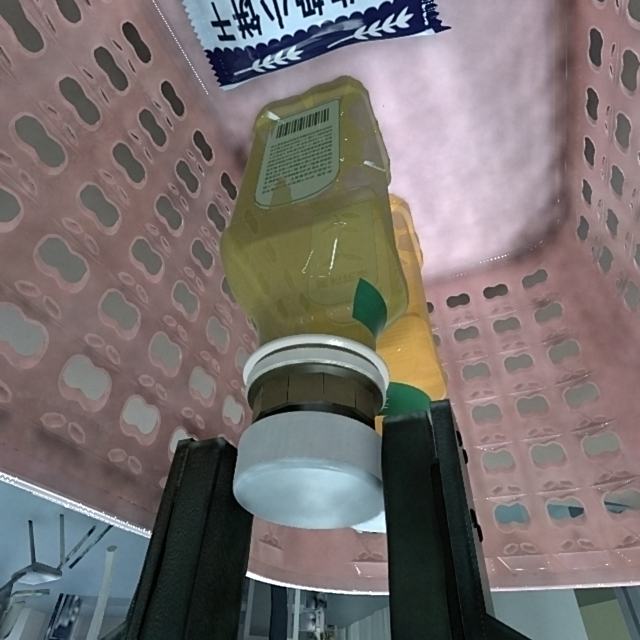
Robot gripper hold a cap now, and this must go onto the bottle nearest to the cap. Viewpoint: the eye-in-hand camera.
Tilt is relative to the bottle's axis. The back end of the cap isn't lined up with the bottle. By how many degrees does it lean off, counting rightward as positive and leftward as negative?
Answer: -2°

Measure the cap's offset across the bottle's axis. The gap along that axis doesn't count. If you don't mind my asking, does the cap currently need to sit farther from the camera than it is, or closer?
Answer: closer

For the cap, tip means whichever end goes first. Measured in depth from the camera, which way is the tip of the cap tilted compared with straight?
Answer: Away from the camera

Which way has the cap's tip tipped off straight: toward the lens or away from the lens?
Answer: Away from the lens, by 5°.
